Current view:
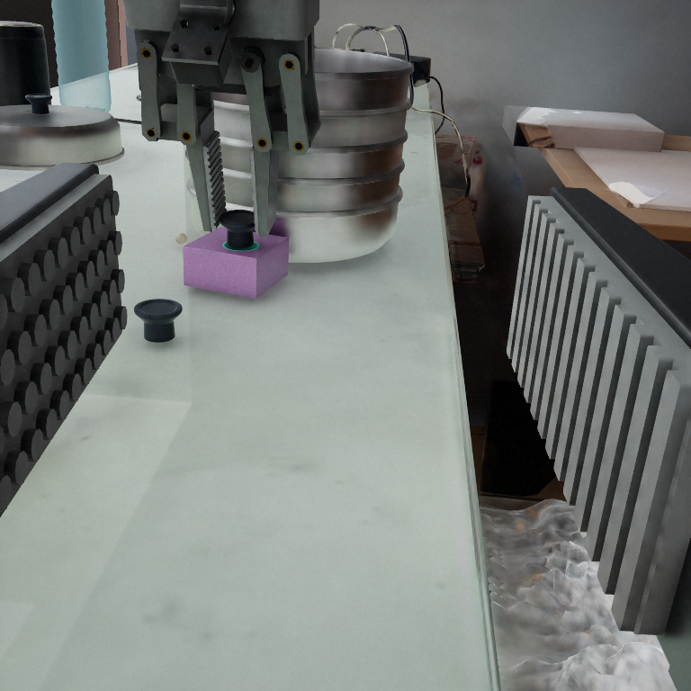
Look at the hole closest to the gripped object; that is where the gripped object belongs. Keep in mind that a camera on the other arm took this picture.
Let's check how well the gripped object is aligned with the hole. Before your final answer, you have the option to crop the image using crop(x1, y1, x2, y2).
crop(190, 180, 290, 280)
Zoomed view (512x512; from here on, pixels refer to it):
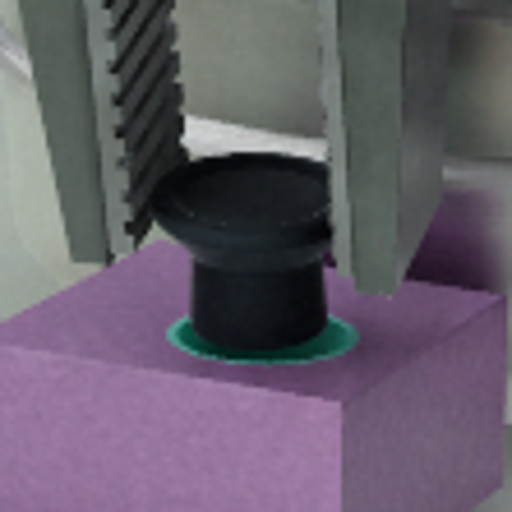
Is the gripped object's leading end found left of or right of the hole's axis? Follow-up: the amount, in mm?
left, 0.5 mm
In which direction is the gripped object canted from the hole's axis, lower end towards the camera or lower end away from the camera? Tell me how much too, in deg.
away, 8°
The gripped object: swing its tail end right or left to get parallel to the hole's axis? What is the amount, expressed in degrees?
right, 2°
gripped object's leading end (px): (259, 323)
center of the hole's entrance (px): (263, 335)
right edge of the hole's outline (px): (350, 336)
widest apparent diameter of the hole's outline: 173 px
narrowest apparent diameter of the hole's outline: 52 px
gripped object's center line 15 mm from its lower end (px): (255, 206)
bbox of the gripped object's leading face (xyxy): [190, 294, 327, 352]
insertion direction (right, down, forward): [-0.05, 0.91, 0.41]
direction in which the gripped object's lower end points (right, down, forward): [-0.04, 0.85, 0.53]
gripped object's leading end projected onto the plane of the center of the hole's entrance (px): (259, 339)
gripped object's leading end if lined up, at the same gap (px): (263, 319)
